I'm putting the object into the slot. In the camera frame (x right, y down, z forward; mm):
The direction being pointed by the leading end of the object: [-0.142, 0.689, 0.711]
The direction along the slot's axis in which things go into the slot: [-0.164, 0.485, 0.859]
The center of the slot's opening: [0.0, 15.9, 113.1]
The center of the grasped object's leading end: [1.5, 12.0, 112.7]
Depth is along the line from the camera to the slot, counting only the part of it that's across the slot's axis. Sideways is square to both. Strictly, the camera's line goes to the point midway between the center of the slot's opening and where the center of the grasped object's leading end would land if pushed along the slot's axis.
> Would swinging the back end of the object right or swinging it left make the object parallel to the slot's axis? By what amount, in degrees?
right, 6°

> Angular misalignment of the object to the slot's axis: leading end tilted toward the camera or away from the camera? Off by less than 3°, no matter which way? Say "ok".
toward

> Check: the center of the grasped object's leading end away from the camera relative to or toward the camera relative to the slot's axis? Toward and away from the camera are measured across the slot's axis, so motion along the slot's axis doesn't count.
away
